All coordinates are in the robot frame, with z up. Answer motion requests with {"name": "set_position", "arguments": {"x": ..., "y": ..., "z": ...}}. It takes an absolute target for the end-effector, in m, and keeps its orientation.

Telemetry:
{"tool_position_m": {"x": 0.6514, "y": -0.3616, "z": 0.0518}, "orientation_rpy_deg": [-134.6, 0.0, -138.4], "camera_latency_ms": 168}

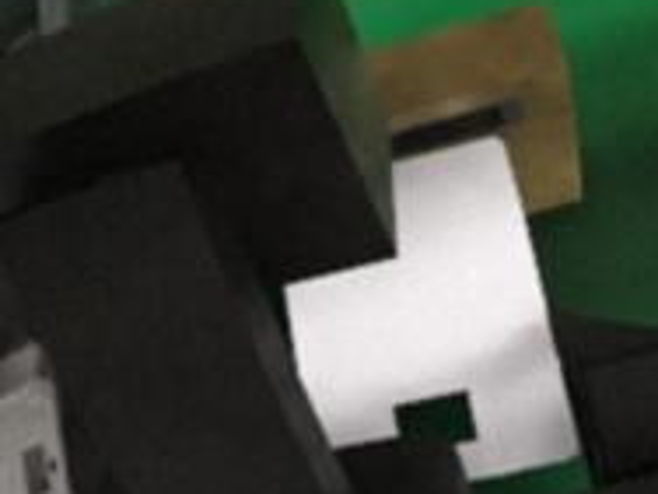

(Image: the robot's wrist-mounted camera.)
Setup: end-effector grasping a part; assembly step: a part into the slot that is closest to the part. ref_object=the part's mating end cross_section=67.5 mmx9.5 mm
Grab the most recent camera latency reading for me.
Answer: 168 ms
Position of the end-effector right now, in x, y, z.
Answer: {"x": 0.6514, "y": -0.3616, "z": 0.0518}
